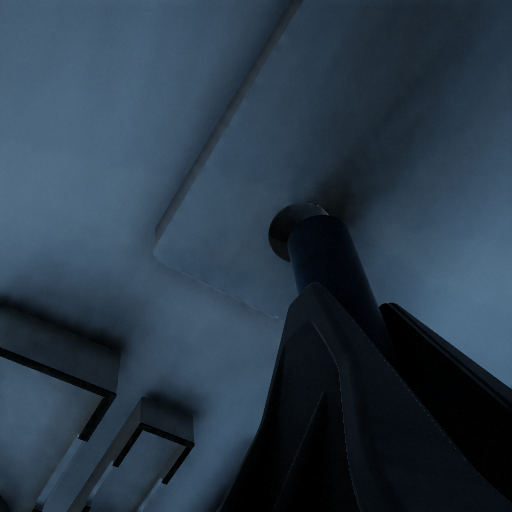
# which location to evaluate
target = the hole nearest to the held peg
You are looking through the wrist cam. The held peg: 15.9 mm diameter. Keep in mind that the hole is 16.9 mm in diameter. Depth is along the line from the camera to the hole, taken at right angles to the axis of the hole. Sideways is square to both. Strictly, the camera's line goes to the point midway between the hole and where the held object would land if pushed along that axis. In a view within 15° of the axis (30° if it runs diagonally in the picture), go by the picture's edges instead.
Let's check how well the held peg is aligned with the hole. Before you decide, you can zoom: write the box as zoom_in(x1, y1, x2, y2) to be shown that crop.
zoom_in(250, 160, 420, 330)
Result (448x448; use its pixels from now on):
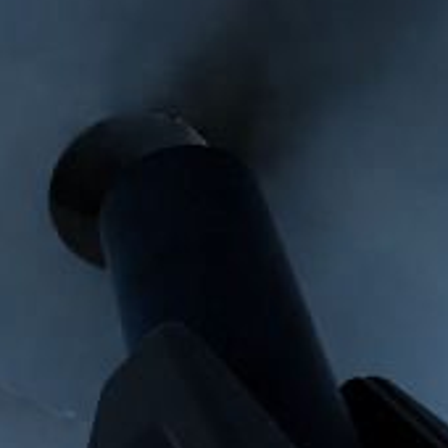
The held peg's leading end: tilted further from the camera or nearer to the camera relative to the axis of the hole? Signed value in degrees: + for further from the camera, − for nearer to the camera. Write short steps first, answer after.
Leading end at (181, 214)
20 mm back along its center line: (219, 341)
If it were straight, that would be at (234, 308)
The difference has a component of 24.3 px further from the camera
At about 10.14 px/mm, that's 24.3 / 10.14 = 2.4 mm
Its back end leans asin(2.4 / 20) = 7° that way, so its leading end points nearer to the camera
=> -7
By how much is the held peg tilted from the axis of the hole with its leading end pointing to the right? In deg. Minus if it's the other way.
7
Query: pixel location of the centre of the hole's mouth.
(134, 193)
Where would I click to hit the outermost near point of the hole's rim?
(96, 123)
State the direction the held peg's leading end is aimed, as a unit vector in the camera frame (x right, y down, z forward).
[-0.08, -0.56, 0.82]
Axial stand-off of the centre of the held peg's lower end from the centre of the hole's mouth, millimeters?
8.2 mm
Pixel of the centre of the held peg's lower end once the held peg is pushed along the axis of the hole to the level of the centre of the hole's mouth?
(162, 181)
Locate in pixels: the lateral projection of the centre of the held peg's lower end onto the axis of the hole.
(151, 226)
